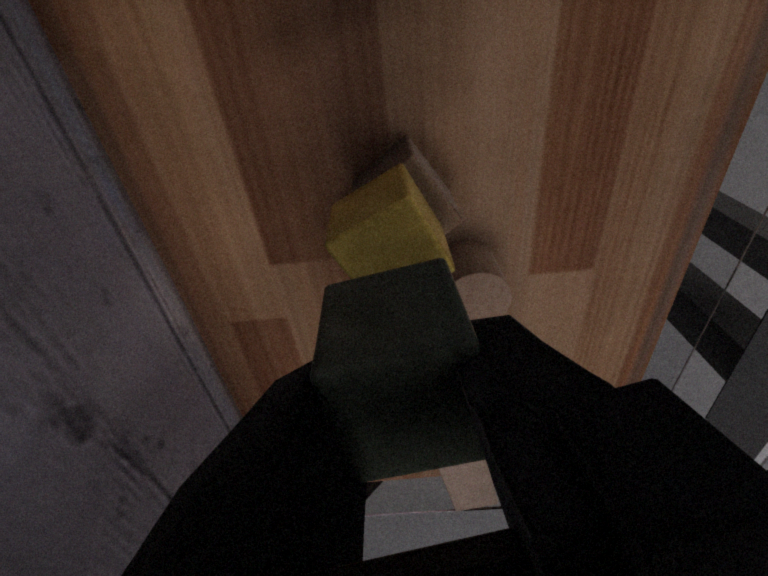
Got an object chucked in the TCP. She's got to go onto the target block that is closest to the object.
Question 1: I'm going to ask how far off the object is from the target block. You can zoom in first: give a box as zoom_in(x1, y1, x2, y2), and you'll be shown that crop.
zoom_in(300, 190, 660, 550)
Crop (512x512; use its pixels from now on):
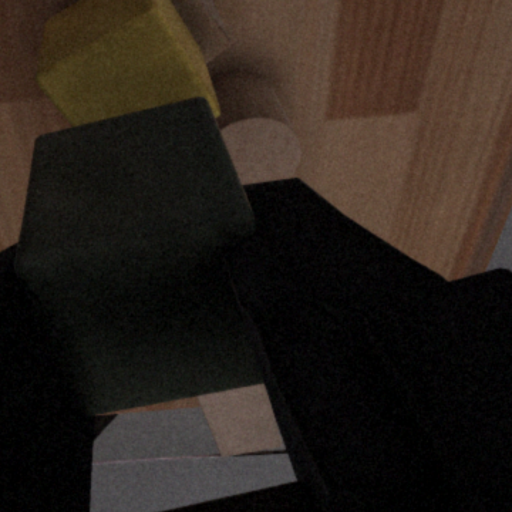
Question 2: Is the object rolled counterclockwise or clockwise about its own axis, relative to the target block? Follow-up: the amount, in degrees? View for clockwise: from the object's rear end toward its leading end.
clockwise, 19°
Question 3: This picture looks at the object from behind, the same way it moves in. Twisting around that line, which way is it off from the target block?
Clockwise.
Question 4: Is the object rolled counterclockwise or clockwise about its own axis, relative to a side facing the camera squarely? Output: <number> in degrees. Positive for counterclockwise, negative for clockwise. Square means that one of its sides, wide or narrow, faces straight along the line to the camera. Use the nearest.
7
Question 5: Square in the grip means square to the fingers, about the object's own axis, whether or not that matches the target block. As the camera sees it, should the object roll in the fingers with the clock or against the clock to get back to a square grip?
against the clock
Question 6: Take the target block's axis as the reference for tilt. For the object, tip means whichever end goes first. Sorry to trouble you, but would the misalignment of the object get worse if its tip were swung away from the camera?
Yes
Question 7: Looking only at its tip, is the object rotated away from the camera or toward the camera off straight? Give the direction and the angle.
Away from the camera, 5°
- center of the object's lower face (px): (138, 190)
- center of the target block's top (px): (130, 99)
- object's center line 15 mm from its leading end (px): (145, 253)
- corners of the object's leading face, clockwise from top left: (30, 133), (207, 92), (233, 239), (81, 270)
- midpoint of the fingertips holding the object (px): (153, 272)
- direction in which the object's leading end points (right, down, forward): [-0.04, -0.50, 0.86]
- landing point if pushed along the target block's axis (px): (130, 99)
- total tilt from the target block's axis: 5°
